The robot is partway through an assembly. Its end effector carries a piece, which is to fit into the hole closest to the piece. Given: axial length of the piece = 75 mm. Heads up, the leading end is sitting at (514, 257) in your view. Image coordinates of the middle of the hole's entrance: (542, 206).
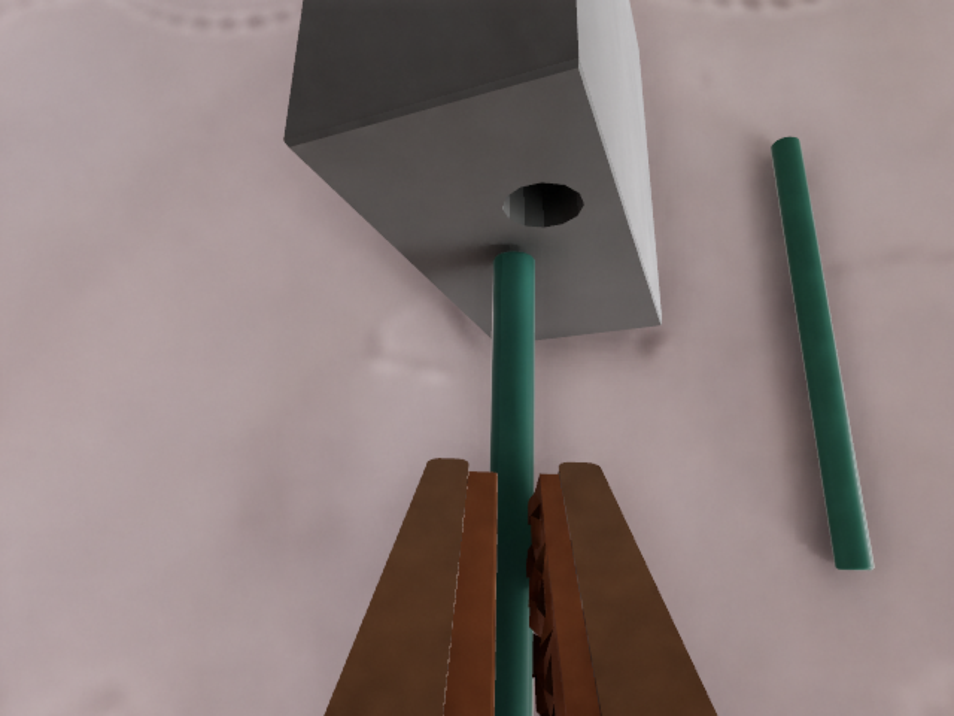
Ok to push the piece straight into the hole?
Not yet. Tilt the piece's back end 6.0° closer to the camera, pivoting on its leading end. Move the piece 3.3 mm right and 9.4 mm closer to the camera. Then slide it straight in.
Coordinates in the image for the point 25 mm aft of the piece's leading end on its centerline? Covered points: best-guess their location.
(511, 467)
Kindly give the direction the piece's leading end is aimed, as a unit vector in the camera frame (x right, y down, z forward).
[0.02, -0.98, 0.22]
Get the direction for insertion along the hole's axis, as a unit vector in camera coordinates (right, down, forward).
[0.02, -0.95, 0.32]
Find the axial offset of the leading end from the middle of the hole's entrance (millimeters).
1.1
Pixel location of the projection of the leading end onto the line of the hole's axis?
(543, 215)
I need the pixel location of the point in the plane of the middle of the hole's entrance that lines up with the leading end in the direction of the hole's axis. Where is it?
(514, 250)
